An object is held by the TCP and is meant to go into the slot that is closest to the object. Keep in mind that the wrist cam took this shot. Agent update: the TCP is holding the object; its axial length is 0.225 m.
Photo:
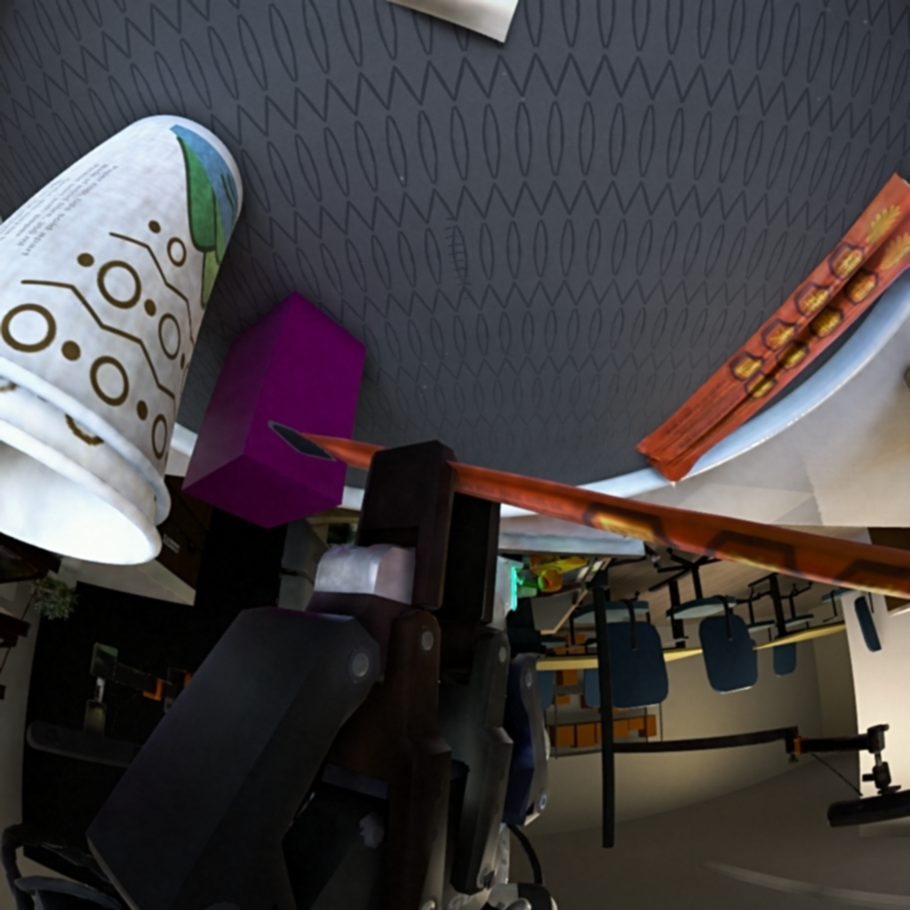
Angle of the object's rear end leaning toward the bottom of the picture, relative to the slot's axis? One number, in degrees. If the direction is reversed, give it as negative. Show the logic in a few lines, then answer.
Leading end at (324, 449)
50 mm back along its center line: (442, 477)
If it were straight, that would be at (448, 395)
The difference has a component of 70.4 px toward the bottom of the picture
At about 3.81 px/mm, that's 70.4 / 3.81 = 18.5 mm
Its rear end leans asin(18.5 / 50) = 22° that way, so its leading end points toward the top of the picture
So: +22

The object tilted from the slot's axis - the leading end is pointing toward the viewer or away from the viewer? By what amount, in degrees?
away, 14°

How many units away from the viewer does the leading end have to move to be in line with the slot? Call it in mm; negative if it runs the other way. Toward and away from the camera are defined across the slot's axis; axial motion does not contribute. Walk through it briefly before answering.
Leading end at (324, 449), slot at (303, 444)
Gap along the axis ≈ 15.9 mm
Pushed straight in, it lands at (296, 463)
Its miss has a component of 14.4 px toward the viewer
Scale that way ≈ 2.06 px/mm
Offset = 14.4 / 2.06 = 7.0 mm
So: +7.0
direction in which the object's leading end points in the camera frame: [-0.79, -0.15, 0.60]
